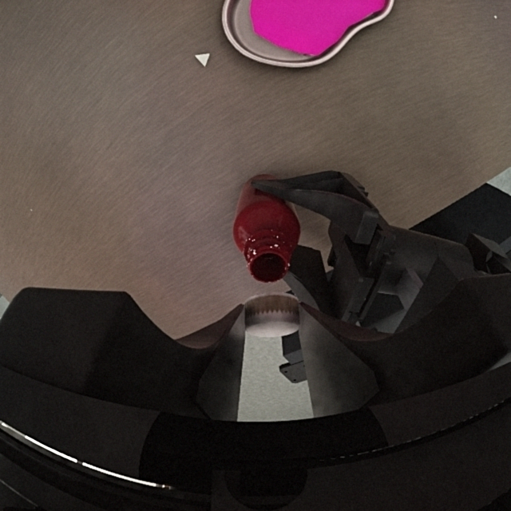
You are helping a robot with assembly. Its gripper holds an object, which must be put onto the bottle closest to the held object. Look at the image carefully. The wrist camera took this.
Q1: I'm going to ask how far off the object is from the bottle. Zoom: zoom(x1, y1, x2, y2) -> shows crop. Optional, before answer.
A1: zoom(220, 200, 360, 340)
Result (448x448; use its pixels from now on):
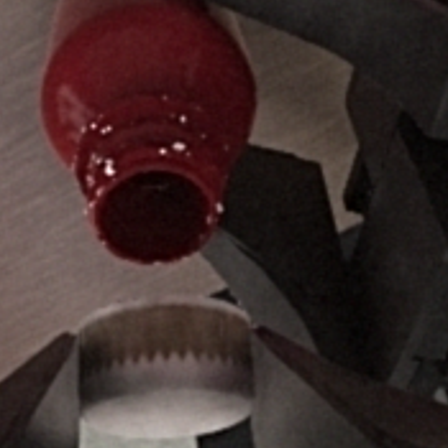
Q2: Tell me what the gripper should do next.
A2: Tilt the object's tail end 24 degrees closer to the camera, pivoting on its leading end. Shift the object 5.2 mm closer to the camera. Then push it straight on.
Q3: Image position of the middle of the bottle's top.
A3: (155, 217)
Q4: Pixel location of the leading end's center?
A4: (163, 332)
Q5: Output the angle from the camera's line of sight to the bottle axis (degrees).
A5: 35 degrees
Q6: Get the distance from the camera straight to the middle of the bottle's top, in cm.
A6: 15.9 cm
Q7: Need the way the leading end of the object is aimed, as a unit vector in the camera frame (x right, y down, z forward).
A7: [-0.03, -0.83, 0.56]
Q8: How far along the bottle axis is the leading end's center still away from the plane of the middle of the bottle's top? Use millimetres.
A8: 27.3 mm
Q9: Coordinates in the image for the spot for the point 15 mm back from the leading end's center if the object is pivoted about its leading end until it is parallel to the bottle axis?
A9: (166, 395)
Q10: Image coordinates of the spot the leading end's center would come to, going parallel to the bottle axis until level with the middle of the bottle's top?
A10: (158, 238)
